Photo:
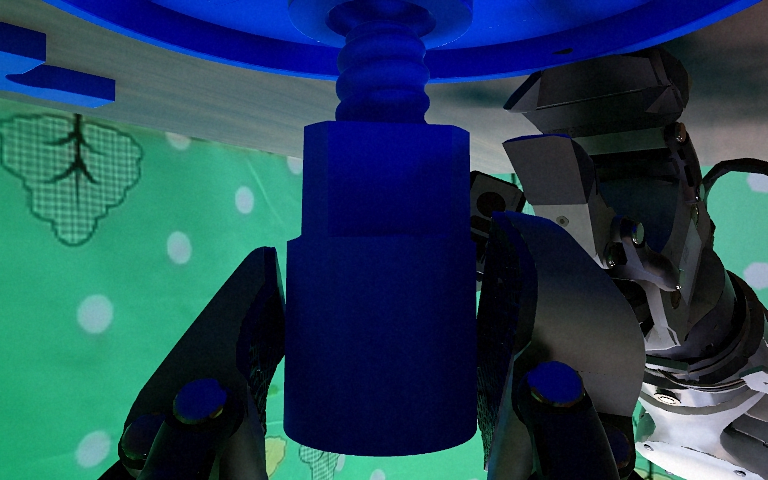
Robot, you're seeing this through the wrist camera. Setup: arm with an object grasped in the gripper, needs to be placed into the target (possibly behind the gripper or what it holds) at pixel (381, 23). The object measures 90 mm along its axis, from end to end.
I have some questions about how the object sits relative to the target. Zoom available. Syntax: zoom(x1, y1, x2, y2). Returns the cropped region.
zoom(140, 0, 580, 440)
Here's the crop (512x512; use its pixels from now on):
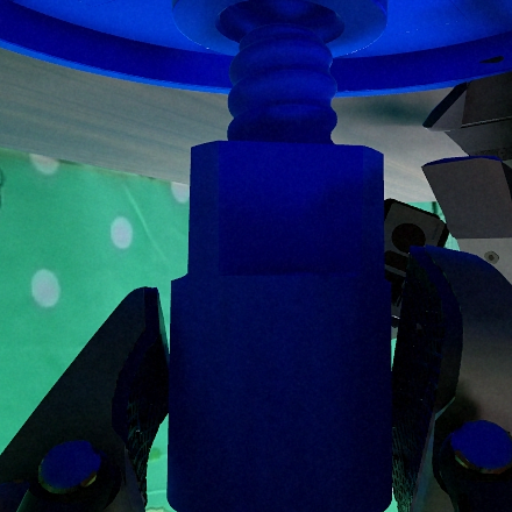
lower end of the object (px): (282, 41)
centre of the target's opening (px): (280, 27)
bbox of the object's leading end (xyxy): [239, 20, 325, 60]
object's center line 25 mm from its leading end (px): (281, 162)
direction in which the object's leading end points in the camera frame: [0.01, -1.00, 0.07]
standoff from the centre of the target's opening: 3.2 mm
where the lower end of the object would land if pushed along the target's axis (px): (282, 26)
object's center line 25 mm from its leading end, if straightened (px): (279, 164)

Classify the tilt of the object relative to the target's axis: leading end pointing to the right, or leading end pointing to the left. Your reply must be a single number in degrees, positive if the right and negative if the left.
-1

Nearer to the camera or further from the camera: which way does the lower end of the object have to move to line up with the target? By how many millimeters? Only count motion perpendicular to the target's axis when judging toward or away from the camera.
0.5 mm further

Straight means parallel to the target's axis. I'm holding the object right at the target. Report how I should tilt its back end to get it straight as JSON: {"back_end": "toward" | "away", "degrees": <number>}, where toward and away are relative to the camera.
{"back_end": "away", "degrees": 5}
